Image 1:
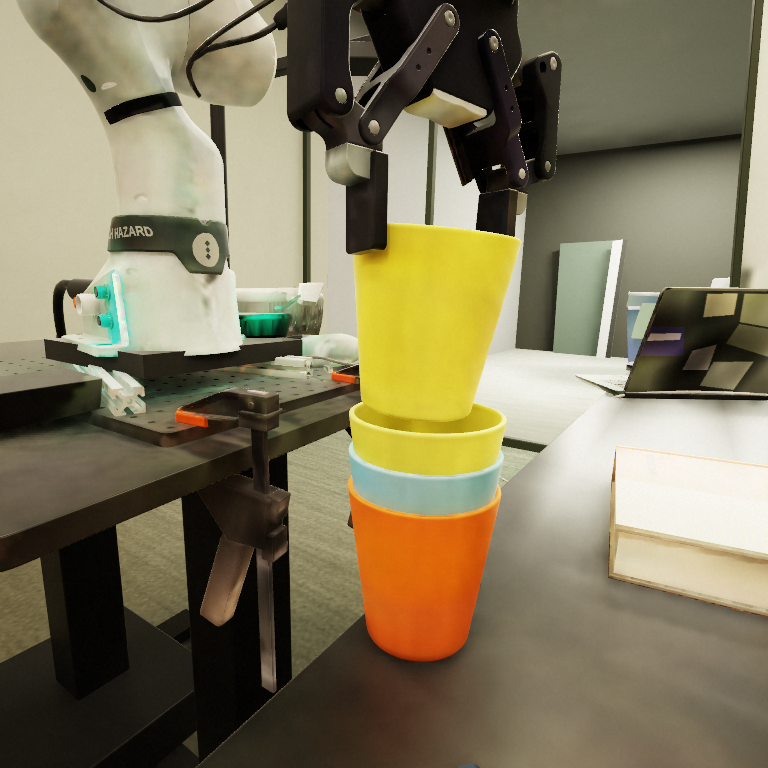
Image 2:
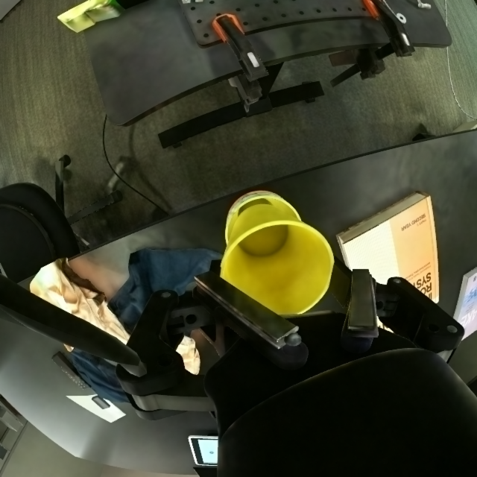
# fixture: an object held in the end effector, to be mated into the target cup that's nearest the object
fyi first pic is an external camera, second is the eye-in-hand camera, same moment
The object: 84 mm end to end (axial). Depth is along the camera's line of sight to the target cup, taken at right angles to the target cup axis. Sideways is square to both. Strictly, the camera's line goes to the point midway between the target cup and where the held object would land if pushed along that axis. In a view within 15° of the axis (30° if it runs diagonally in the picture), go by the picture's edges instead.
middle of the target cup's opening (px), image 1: [426, 412]
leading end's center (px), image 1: [415, 405]
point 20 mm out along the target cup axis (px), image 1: [428, 373]
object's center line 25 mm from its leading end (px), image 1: [420, 357]
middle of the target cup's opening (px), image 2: [264, 235]
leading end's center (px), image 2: [261, 231]
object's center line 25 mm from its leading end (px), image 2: [265, 241]
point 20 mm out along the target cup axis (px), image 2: [267, 241]
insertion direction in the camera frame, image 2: [-0.02, -0.32, 0.95]
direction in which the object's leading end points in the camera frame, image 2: [-0.05, -0.39, 0.92]
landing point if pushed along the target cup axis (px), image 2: [261, 230]
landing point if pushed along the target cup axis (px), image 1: [415, 411]

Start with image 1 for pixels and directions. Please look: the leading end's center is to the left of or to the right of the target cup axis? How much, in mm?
6.1 mm left

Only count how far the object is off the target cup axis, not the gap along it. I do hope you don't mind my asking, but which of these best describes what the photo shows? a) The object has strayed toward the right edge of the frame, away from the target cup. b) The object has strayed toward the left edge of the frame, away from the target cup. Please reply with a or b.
b

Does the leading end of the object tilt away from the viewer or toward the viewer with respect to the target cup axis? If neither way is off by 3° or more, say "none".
none

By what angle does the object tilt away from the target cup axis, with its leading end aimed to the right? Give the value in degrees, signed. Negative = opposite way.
-4

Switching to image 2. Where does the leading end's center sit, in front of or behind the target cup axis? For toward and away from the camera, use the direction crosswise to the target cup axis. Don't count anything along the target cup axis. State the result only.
in front

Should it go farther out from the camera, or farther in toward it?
Farther out from the camera, 5.9 mm.
